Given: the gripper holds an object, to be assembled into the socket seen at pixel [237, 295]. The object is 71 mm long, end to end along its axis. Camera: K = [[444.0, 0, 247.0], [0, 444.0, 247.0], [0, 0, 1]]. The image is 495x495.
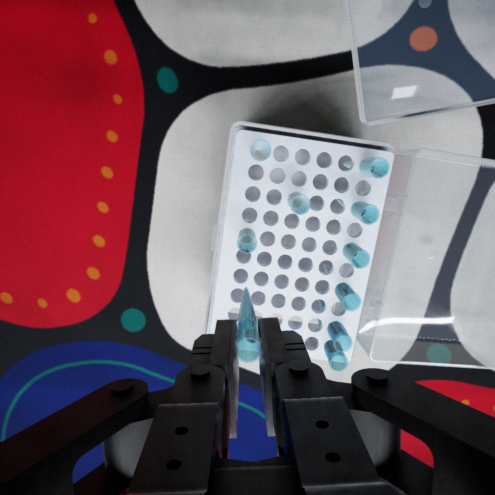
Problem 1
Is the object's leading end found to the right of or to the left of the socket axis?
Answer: right
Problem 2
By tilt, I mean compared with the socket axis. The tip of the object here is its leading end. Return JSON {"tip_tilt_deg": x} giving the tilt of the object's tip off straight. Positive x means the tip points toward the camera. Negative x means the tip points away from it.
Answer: {"tip_tilt_deg": -2}
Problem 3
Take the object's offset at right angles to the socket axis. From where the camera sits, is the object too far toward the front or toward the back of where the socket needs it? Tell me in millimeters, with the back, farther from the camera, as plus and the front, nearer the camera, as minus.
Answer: -7.9 mm
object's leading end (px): x=245, y=288
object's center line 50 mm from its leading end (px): x=247, y=326
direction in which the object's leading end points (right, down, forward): [-0.02, -0.19, 0.98]
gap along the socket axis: 12.2 mm
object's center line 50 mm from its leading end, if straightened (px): x=246, y=329
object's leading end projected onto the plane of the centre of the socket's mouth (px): x=245, y=280
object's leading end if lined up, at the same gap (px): x=237, y=303
